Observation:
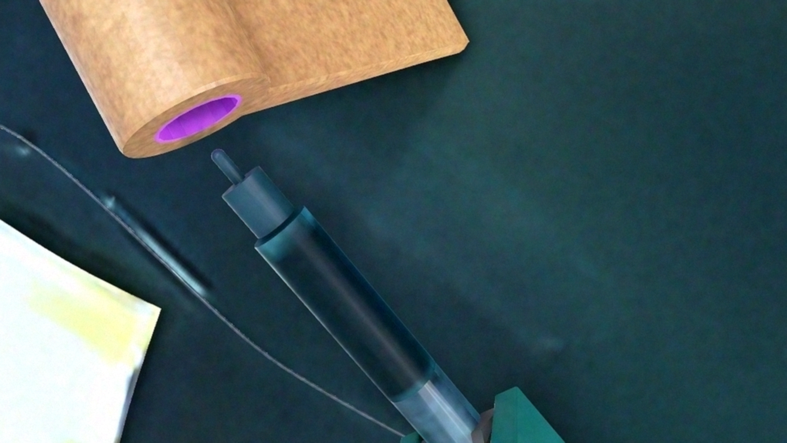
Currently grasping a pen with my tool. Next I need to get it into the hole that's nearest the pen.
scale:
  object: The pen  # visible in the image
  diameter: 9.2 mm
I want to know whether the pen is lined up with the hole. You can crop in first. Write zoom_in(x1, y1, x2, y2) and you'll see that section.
zoom_in(90, 0, 460, 370)
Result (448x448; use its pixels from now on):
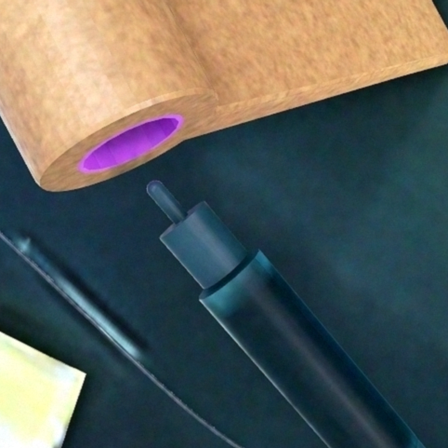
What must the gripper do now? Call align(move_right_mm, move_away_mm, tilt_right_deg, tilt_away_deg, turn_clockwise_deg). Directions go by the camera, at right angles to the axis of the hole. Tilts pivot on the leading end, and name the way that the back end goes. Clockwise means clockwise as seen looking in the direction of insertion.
align(0.2, -2.0, -13, -14, 0)
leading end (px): (149, 182)
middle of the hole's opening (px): (131, 144)
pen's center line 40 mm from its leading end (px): (362, 430)
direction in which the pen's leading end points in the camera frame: [-0.61, -0.75, -0.26]
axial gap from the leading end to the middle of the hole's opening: 4 mm
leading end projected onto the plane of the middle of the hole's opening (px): (132, 149)
